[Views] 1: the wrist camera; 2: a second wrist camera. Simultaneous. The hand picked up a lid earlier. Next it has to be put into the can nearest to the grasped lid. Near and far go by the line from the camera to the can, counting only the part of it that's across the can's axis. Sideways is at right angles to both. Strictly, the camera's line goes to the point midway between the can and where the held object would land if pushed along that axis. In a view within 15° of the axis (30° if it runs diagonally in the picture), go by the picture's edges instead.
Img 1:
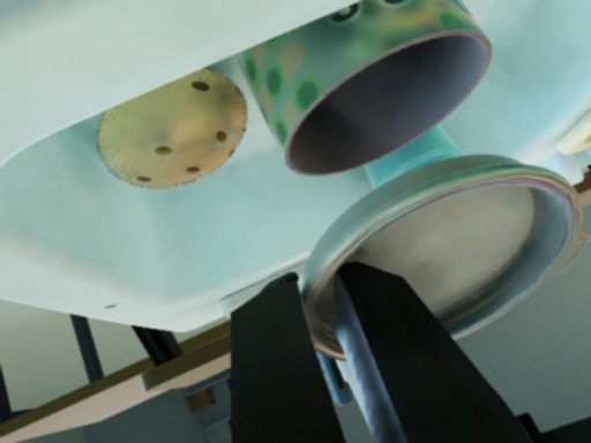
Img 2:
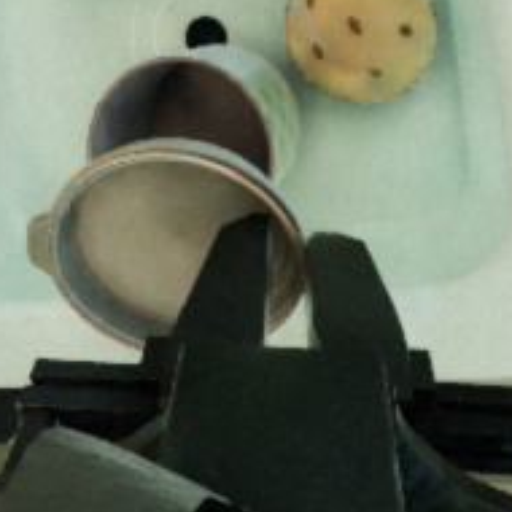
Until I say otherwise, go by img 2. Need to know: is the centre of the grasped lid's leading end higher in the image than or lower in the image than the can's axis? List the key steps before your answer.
Leading end at [180, 234], can at [177, 154]
Gap along the axis ≈ 40.9 mm
Pushed straight in, it lands at [220, 189]
Its miss has a component of 32.4 px toward the bottom of the picture
Scale that way ≈ 3.19 px/mm
Offset = 32.4 / 3.19 = 10.2 mm
Answer: lower

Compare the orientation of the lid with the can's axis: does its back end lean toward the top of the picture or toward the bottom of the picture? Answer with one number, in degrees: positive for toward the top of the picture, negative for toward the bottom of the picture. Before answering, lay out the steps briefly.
Leading end at [180, 234]
10 mm back along its center line: [173, 263]
If it were straight, that would be at [167, 248]
The difference has a component of 16.1 px toward the bottom of the picture
At about 4.19 px/mm, that's 16.1 / 4.19 = 3.8 mm
Its back end leans asin(3.8 / 10) = 22° that way, so its leading end points toward the top of the picture
Answer: -22

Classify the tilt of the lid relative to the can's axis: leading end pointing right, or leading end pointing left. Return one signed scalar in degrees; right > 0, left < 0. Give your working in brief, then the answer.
Leading end at [180, 234]
10 mm back along its center line: [173, 263]
If it were straight, that would be at [167, 248]
The difference has a component of 4.8 px right
At about 3.96 px/mm, that's 4.8 / 3.96 = 1.2 mm
Its back end leans asin(1.2 / 10) = 7° that way, so its leading end points left
Answer: -7
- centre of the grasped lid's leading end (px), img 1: [422, 254]
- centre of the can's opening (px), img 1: [386, 115]
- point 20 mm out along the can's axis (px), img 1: [420, 175]
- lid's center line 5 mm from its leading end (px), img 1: [432, 270]
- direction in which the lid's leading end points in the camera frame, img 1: [-0.27, -0.71, 0.65]
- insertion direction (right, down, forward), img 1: [-0.40, -0.87, 0.29]
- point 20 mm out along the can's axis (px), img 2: [156, 170]
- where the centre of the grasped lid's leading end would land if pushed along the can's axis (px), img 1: [346, 112]
